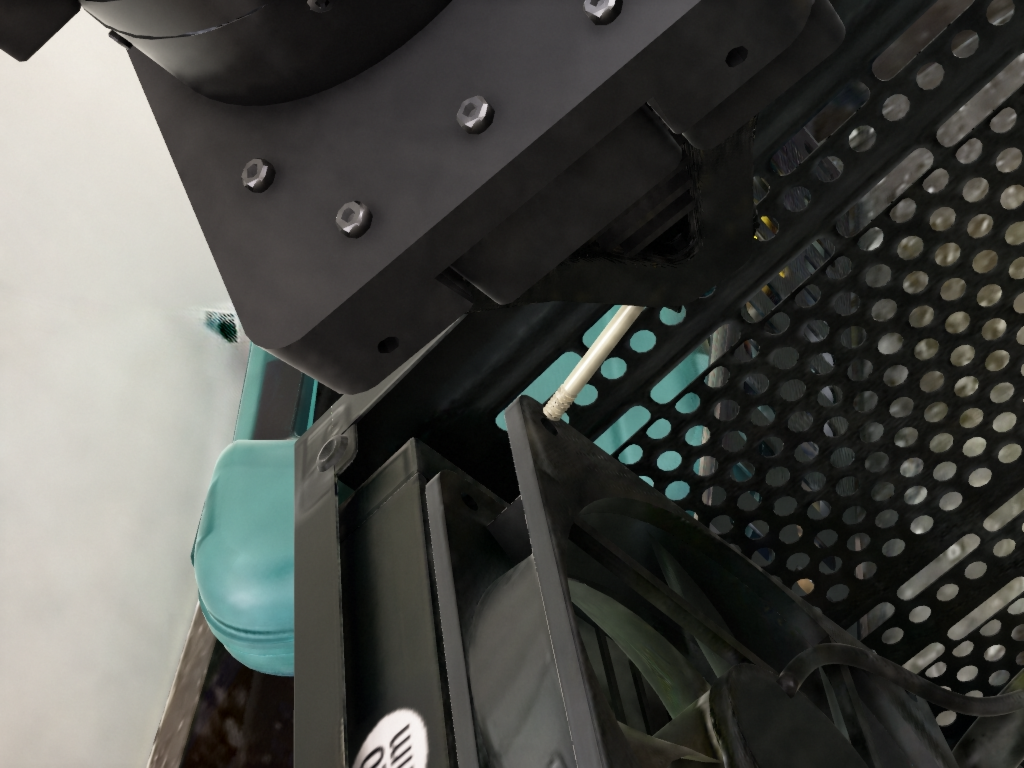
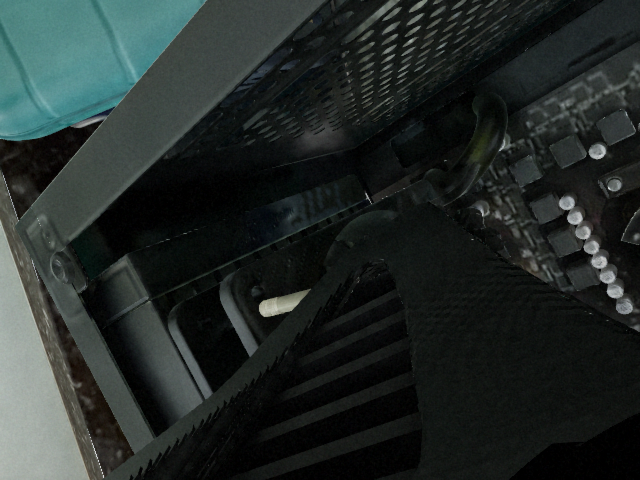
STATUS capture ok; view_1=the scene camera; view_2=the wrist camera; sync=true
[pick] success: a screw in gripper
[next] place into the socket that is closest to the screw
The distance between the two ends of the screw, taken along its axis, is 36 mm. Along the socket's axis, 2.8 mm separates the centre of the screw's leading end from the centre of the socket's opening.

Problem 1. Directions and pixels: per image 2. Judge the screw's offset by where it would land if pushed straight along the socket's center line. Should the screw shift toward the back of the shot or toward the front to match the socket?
Toward the back

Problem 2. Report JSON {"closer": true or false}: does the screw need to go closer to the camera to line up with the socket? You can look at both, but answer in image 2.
{"closer": false}

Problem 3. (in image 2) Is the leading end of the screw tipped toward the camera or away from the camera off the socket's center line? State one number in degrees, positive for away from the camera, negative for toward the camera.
13
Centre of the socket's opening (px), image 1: [549, 426]
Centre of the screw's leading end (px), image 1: [549, 415]
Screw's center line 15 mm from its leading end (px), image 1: [597, 354]
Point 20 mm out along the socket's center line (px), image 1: [630, 352]
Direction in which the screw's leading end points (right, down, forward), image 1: [-0.52, 0.71, 0.48]
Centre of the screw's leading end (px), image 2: [264, 308]
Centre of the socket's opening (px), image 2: [259, 295]
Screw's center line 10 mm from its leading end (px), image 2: [292, 302]
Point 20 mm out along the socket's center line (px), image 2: [324, 261]
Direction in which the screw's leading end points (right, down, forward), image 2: [-0.61, 0.23, 0.75]
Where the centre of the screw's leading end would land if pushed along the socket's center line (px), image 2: [256, 313]
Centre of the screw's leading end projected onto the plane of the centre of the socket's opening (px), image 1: [538, 426]
